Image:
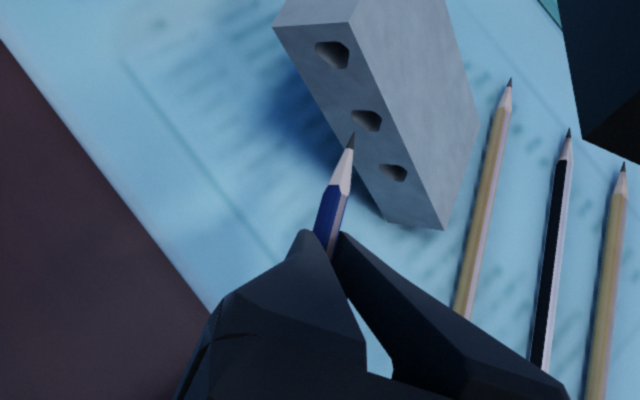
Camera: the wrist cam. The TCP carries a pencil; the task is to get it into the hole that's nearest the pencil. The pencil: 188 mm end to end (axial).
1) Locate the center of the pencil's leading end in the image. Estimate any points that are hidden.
(354, 132)
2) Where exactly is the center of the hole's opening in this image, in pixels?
(367, 120)
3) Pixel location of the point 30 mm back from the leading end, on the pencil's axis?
(328, 229)
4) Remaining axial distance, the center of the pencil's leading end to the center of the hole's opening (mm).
4.3 mm
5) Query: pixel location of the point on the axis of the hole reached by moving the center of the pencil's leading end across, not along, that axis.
(361, 131)
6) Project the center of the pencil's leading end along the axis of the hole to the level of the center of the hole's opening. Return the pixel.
(359, 120)
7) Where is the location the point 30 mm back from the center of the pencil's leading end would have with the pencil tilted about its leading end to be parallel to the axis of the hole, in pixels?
(313, 222)
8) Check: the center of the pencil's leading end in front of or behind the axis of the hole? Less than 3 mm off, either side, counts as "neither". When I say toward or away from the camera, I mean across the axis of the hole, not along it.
neither
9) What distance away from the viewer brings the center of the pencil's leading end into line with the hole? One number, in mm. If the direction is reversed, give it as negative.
-1.8
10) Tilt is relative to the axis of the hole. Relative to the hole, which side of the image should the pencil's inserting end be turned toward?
Right
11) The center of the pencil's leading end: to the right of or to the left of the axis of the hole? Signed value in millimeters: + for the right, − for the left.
-1.9
